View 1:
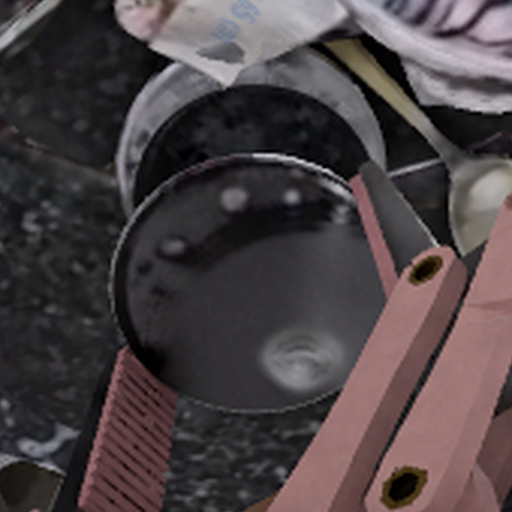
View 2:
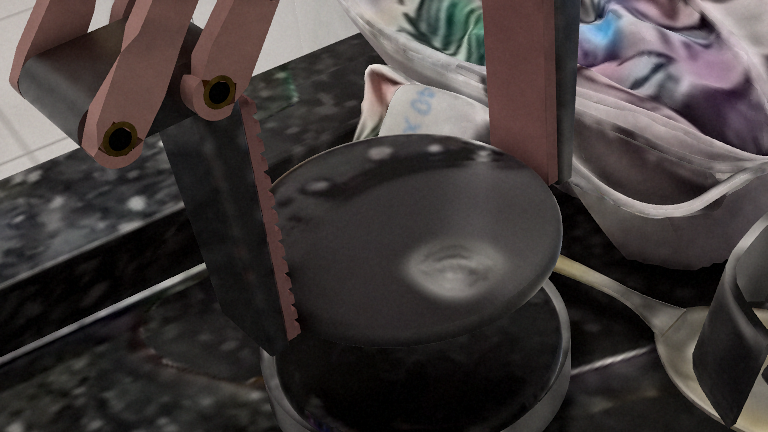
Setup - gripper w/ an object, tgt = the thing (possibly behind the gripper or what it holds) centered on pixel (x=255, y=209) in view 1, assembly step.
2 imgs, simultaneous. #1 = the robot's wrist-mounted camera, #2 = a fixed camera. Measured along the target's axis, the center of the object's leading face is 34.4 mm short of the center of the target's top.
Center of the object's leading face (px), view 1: [255, 290]
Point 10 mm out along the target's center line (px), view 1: [255, 224]
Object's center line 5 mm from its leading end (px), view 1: [255, 300]
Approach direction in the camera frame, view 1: [0.08, -0.50, 0.86]
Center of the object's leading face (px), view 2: [401, 237]
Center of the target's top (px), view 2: [415, 330]
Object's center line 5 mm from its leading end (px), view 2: [399, 219]
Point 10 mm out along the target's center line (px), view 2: [412, 299]
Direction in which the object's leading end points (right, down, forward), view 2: [0.09, 0.78, 0.61]
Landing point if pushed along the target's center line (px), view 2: [415, 348]
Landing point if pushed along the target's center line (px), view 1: [255, 229]
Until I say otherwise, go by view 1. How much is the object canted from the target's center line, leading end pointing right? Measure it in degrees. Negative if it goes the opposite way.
-1
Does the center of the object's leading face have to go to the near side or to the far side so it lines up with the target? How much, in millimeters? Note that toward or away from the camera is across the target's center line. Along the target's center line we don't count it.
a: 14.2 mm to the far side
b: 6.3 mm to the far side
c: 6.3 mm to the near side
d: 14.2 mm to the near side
c
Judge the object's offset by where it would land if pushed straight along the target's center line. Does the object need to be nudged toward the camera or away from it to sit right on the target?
Toward it
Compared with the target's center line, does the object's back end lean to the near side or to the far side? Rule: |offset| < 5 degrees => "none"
none
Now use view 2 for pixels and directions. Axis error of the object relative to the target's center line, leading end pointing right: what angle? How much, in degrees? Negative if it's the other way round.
-1
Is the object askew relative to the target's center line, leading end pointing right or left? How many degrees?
Left, 1 degree
